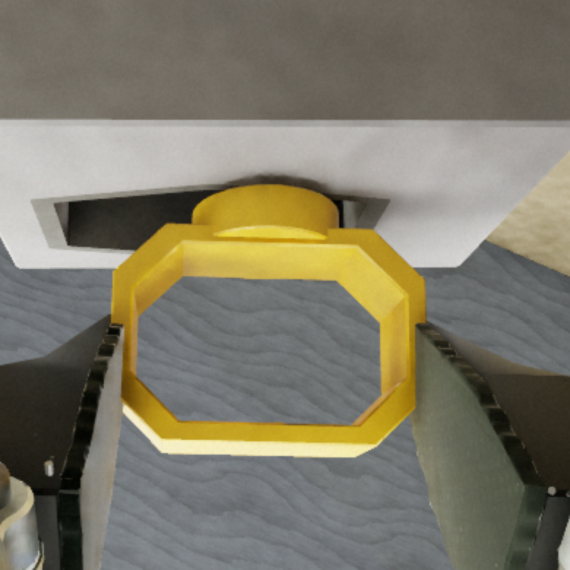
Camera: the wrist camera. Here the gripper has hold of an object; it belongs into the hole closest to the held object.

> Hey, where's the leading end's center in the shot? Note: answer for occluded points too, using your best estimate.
[264, 215]

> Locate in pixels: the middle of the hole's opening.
[208, 225]

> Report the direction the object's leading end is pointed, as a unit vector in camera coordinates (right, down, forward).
[0.02, -0.99, 0.16]

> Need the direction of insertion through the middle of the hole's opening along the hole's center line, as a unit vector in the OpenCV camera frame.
[-0.01, -0.98, 0.18]

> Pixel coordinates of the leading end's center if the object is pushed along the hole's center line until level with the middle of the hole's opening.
[264, 207]

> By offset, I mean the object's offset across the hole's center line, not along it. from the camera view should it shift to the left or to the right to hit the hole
to the left

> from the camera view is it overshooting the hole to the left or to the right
to the right

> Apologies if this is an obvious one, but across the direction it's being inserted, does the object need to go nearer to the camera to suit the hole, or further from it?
further

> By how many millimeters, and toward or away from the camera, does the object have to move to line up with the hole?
7 mm away from the camera.
